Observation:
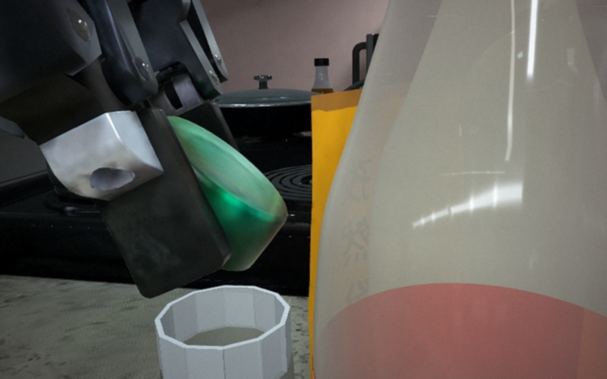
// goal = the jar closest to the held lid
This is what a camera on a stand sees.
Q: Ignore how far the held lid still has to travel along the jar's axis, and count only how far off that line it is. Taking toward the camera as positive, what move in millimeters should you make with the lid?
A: 5 mm

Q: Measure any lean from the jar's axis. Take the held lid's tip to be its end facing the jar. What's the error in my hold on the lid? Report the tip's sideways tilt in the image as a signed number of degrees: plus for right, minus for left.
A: -39°

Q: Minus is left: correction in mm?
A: 7 mm

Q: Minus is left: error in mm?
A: -7 mm

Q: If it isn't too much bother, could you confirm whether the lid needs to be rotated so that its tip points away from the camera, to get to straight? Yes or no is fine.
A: No

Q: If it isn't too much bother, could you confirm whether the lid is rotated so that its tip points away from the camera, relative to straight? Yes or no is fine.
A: Yes

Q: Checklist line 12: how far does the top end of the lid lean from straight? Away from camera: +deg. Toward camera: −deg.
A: -11°
